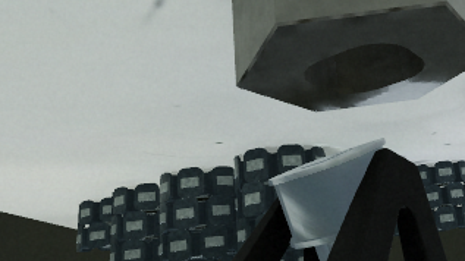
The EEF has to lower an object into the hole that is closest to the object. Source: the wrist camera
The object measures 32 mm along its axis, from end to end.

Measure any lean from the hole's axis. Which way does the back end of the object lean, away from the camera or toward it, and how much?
Away from the camera, 15 degrees.
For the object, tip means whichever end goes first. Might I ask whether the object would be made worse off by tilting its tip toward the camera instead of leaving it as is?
Yes
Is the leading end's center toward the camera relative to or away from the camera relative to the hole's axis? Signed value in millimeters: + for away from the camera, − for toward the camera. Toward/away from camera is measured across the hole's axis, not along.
-0.7
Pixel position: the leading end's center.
(327, 157)
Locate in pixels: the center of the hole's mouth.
(365, 71)
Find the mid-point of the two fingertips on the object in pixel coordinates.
(352, 168)
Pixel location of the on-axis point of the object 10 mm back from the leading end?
(339, 191)
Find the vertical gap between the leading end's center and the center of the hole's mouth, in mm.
24.8
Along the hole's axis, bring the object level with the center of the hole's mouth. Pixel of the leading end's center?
(318, 76)
